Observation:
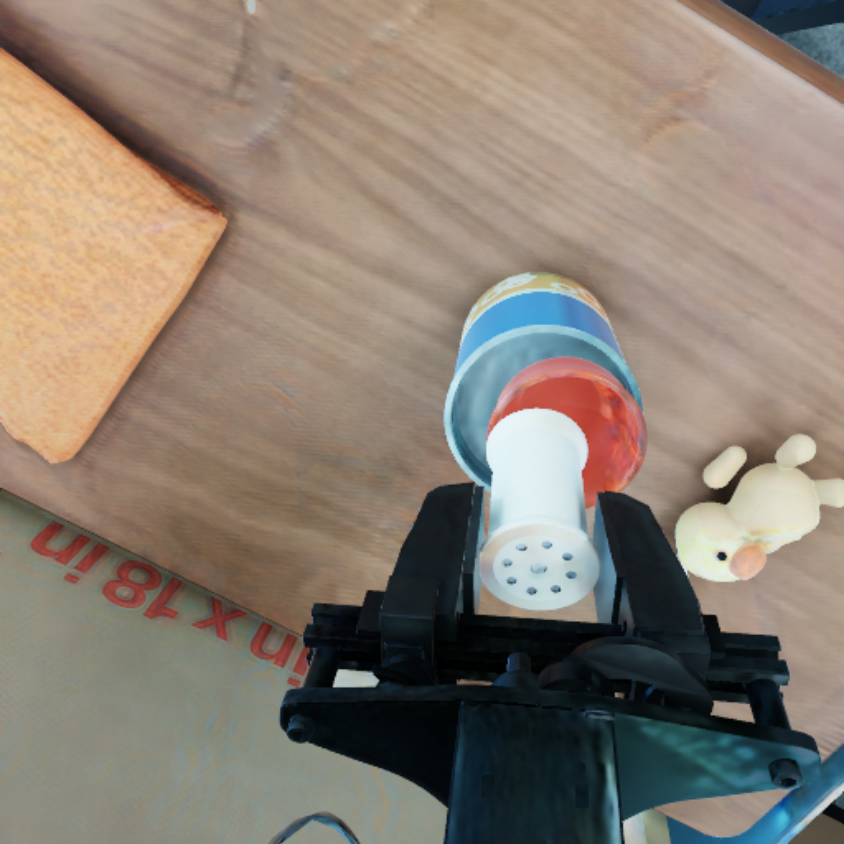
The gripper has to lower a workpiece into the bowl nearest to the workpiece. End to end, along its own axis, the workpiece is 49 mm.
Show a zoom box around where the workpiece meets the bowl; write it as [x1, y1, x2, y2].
[360, 280, 720, 640]
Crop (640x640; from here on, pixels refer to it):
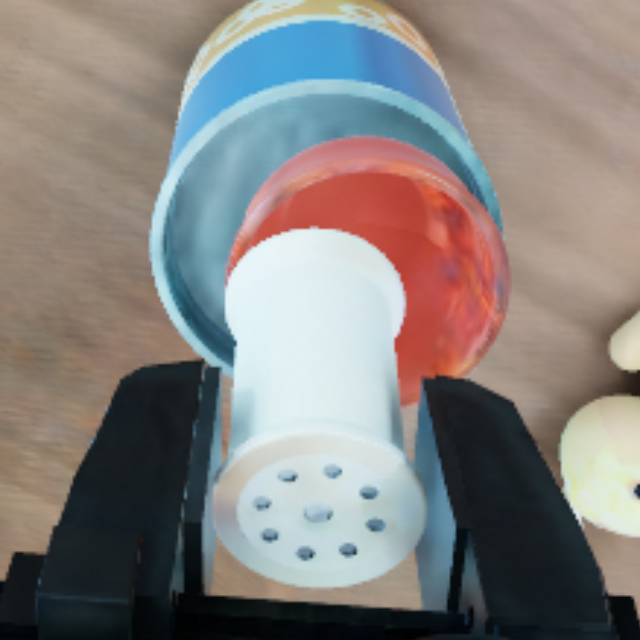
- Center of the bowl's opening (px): (366, 292)
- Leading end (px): (313, 302)
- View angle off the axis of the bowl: 26 deg
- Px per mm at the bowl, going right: 6.1
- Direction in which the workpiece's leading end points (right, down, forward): [0.11, -0.55, 0.83]
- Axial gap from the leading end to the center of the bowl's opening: 3.0 mm
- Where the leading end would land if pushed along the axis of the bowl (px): (313, 294)
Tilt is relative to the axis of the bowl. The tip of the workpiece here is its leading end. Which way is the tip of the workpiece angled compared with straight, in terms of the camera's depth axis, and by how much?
Toward the camera, 9°
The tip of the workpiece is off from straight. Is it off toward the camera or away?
toward
